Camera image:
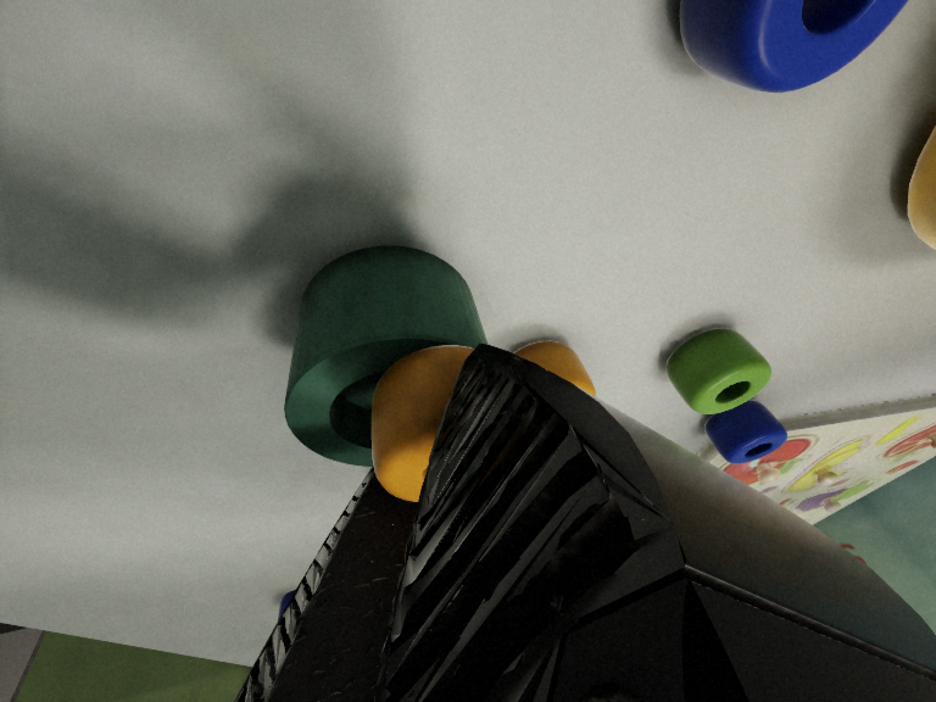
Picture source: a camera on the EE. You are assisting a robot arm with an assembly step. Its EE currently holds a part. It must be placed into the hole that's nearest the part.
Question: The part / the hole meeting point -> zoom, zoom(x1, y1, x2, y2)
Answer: zoom(200, 210, 630, 640)
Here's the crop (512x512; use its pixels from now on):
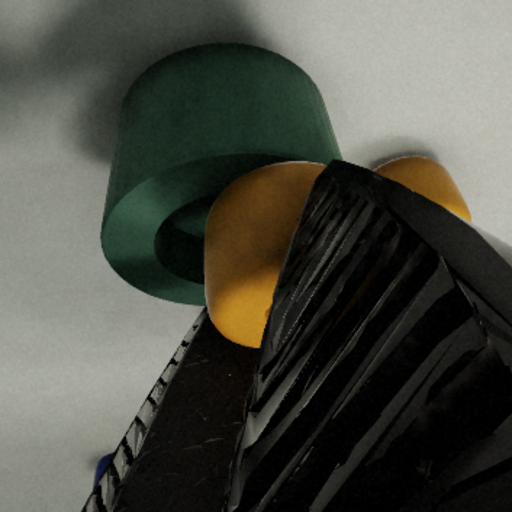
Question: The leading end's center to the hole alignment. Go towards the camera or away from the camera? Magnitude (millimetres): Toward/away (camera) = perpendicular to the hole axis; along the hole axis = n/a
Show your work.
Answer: Leading end at (286, 211), hole at (238, 243)
Gap along the axis ≈ 0.2 mm
Pushed straight in, it lands at (286, 210)
Its miss has a component of 25.5 px towards the camera
Scale that way ≈ 3.42 px/mm
Offset = 25.5 / 3.42 = 7.5 mm
So: 7.5 mm away
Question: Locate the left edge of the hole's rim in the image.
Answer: (155, 256)
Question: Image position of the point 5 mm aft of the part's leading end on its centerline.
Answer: (291, 234)
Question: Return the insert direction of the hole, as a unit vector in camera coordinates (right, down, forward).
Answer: [-0.19, -0.71, 0.68]
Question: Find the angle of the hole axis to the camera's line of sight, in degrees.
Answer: 54
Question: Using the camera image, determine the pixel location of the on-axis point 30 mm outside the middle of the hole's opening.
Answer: (254, 421)
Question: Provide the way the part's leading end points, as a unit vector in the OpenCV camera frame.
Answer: [-0.18, -0.72, 0.67]
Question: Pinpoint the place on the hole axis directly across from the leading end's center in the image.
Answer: (238, 244)
